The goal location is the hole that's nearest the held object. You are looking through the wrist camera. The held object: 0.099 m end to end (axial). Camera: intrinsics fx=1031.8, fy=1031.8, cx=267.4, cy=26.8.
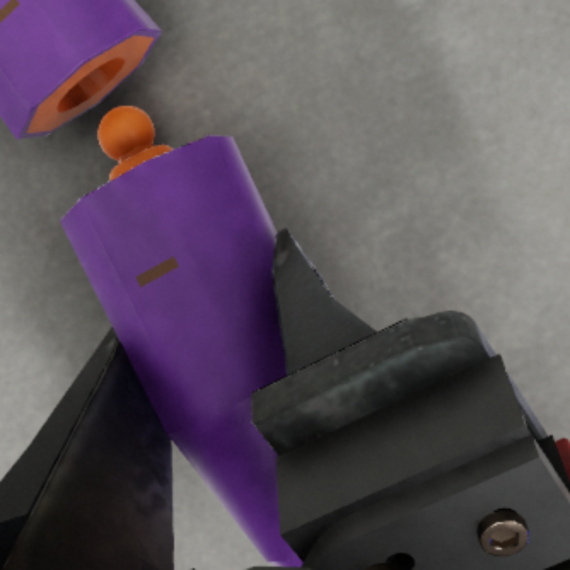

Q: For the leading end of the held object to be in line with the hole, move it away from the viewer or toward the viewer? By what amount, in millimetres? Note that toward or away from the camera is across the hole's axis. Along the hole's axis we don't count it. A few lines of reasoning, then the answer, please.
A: Leading end at (114, 109), hole at (91, 84)
Gap along the axis ≈ 8.6 mm
Pushed straight in, it lands at (87, 76)
Its miss has a component of 8.3 px toward the viewer
Scale that way ≈ 1.15 px/mm
Offset = 8.3 / 1.15 = 7.2 mm
Answer: away, 7.2 mm

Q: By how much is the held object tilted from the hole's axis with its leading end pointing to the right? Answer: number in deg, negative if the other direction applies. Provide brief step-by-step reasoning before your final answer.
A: Leading end at (114, 109)
50 mm back along its center line: (228, 345)
If it were straight, that would be at (277, 311)
The difference has a component of 59.3 px to the left
At about 5.44 px/mm, that's 59.3 / 5.44 = 10.9 mm
Its rear end leans asin(10.9 / 50) = 13° that way, so its leading end points to the right
Answer: 13
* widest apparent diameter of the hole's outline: 82 px
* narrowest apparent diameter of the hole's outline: 18 px
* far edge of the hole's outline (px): (96, 91)
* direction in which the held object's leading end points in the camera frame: [-0.46, -0.86, 0.22]
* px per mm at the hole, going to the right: 4.9
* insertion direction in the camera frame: [-0.64, -0.75, 0.16]
